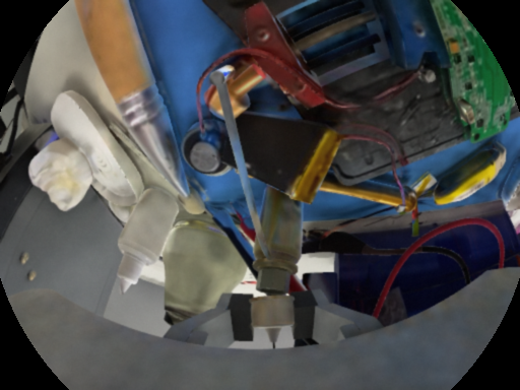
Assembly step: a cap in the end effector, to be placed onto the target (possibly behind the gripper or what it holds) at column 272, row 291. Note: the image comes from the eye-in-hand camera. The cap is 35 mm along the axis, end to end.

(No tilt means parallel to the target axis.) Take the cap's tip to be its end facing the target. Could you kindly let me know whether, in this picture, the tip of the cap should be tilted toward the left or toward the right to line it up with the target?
The tip should be tilted toward the right.
